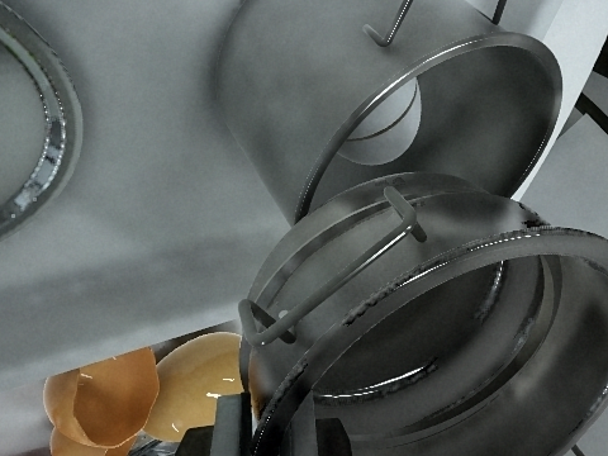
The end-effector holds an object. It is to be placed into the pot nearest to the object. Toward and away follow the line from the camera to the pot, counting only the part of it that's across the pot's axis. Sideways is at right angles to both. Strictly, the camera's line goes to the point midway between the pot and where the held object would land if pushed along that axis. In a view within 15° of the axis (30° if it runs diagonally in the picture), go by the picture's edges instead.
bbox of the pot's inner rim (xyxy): [306, 49, 555, 280]
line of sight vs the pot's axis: 60°
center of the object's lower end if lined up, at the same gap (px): [474, 218]
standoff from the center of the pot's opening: 1.68 cm
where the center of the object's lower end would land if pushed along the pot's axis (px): [354, 251]
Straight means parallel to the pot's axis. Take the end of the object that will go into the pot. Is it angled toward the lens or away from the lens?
Away from the lens
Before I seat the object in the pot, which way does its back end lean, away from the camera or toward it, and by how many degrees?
Toward the camera, by 18 degrees.
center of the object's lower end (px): [383, 293]
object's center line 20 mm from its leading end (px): [414, 342]
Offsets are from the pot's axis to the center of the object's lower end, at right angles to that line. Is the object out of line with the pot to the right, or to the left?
left
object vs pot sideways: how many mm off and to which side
33.9 mm, left
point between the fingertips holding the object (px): [267, 417]
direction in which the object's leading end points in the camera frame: [-0.39, -0.49, 0.78]
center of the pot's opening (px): [440, 180]
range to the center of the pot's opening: 16.4 cm
